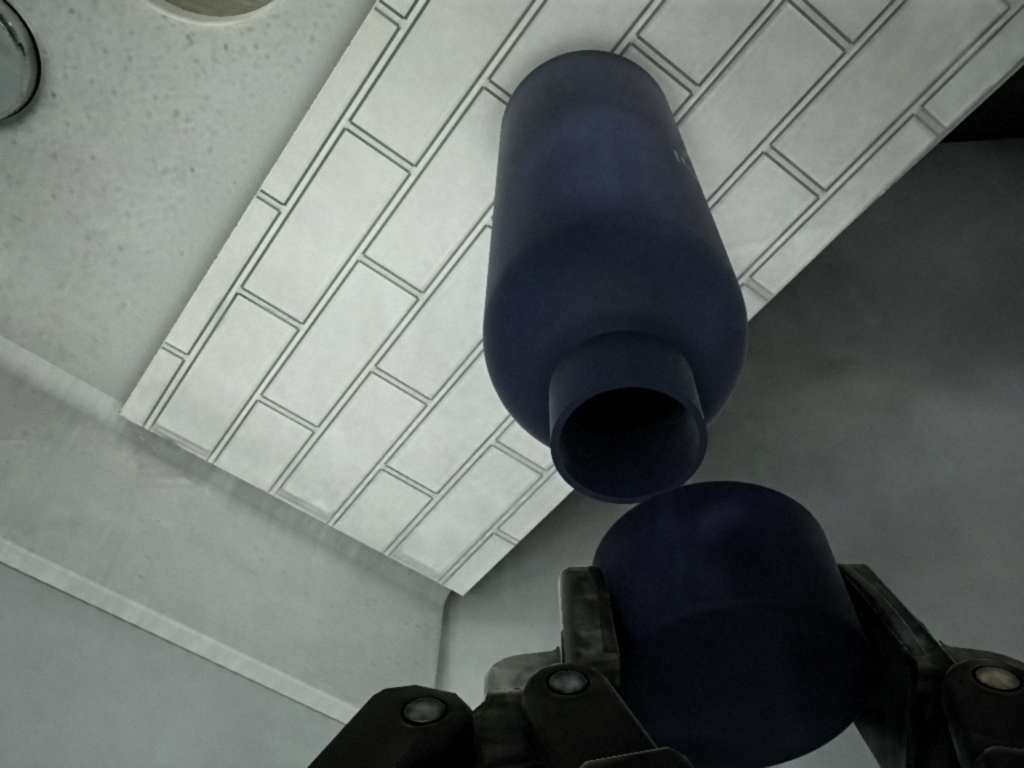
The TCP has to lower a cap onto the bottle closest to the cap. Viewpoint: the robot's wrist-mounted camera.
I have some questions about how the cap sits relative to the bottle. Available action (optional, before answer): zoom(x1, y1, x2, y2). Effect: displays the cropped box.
zoom(424, 168, 1024, 768)
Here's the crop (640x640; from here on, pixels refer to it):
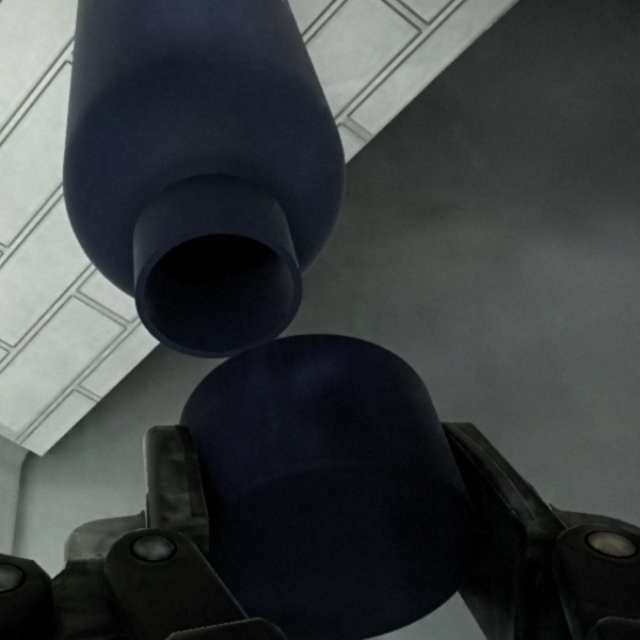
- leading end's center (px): [303, 426]
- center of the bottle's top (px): [218, 295]
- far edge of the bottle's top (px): [230, 357]
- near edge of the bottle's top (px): [204, 226]
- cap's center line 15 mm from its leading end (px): [319, 496]
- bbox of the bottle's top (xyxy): [135, 226, 301, 358]
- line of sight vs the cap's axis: 47 degrees
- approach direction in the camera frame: [0.02, -0.56, 0.83]
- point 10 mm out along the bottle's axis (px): [222, 324]
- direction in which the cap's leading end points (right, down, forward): [0.01, -0.56, 0.83]
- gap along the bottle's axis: 50.7 mm
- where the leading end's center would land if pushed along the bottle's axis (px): [265, 253]

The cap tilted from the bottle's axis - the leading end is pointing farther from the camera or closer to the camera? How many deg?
0 degrees

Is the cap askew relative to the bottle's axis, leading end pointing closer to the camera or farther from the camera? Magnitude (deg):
0 degrees

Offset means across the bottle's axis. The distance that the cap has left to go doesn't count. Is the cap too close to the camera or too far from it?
Too close

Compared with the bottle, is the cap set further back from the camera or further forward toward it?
Further forward

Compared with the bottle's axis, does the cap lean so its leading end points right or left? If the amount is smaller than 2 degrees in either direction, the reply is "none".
none

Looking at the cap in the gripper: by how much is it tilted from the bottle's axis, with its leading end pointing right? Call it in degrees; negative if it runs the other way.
-1
